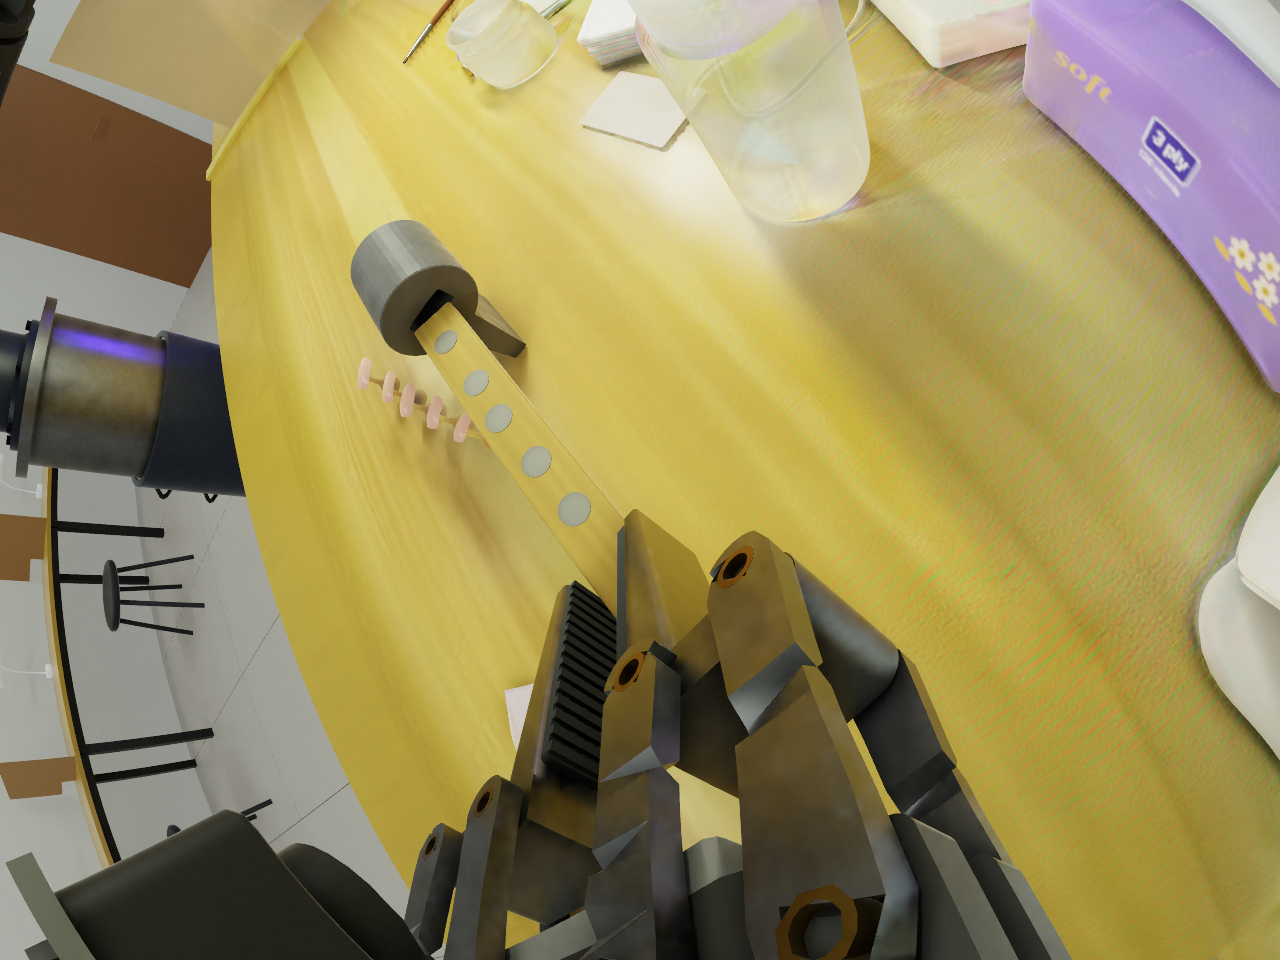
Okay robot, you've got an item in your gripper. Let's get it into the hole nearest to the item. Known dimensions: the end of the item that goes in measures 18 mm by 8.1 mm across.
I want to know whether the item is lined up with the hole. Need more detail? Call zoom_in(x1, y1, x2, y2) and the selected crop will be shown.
zoom_in(350, 250, 550, 450)
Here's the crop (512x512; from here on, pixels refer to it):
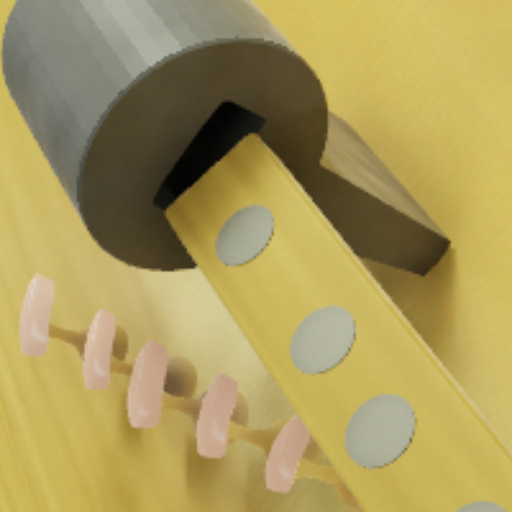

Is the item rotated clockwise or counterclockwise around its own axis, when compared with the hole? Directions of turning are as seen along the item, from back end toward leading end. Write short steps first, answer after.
Across its leading end, its midline runs from (175, 224) to (264, 143)
Matched to the hole, that would run from (186, 231) to (254, 135)
So it's rolled about 16° clockwise
Final answer: Clockwise

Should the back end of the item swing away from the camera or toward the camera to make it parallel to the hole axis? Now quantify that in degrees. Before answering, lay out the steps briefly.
Leading end at (219, 183)
50 mm back along its center line: (369, 388)
If it were straight, that would be at (374, 394)
The difference has a component of 8.0 px toward the camera
At about 4.72 px/mm, that's 8.0 / 4.72 = 1.7 mm
Its back end leans asin(1.7 / 50) = 2° that way, so its leading end points away from the camera
Final answer: 2° away

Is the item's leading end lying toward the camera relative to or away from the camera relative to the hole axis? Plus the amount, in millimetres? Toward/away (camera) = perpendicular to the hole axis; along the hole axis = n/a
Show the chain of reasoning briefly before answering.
Leading end at (219, 183), hole at (207, 160)
Gap along the axis ≈ 2.2 mm
Pushed straight in, it lands at (214, 175)
Its miss has a component of 15.6 px away from the camera
Scale that way ≈ 4.88 px/mm
Offset = 15.6 / 4.88 = 3.2 mm
Final answer: 3.2 mm away

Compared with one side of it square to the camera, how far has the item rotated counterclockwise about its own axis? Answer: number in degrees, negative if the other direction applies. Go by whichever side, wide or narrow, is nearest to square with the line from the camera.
8

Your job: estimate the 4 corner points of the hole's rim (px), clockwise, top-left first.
(222, 97), (268, 119), (194, 220), (148, 203)

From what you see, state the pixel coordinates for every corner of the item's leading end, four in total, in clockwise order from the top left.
(160, 211), (251, 128), (278, 157), (189, 237)

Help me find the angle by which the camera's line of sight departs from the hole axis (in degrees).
41

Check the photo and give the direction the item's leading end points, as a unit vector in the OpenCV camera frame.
[-0.60, -0.69, 0.41]

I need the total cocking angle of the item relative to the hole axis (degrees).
2

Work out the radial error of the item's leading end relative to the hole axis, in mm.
3.2
